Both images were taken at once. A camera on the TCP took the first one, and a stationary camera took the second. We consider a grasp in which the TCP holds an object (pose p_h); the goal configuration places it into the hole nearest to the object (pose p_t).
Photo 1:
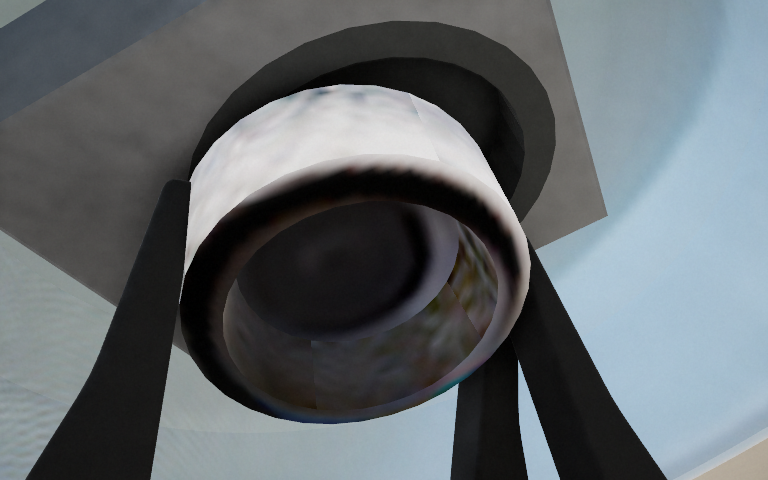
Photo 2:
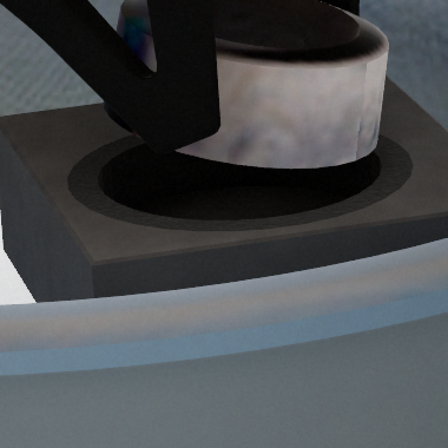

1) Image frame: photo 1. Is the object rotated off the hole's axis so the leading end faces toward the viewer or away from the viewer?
Away
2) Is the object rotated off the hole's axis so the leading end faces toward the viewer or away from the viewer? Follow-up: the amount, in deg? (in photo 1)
Away, 11°
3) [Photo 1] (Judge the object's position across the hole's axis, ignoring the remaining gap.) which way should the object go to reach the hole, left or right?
right
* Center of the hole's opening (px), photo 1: [379, 192]
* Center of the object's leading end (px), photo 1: [343, 233]
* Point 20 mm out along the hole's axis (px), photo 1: [407, 273]
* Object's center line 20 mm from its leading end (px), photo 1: [363, 309]
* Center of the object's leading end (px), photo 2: [239, 119]
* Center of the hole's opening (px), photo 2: [238, 171]
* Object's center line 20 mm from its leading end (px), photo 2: [254, 24]
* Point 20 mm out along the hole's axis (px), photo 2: [233, 75]
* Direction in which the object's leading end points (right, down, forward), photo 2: [-0.12, 0.92, 0.37]
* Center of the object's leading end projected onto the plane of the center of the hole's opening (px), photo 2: [241, 157]
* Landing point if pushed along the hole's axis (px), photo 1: [334, 202]
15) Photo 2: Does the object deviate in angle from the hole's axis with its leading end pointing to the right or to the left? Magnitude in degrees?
Left, 11°
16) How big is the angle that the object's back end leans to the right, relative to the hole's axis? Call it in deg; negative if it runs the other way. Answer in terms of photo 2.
11
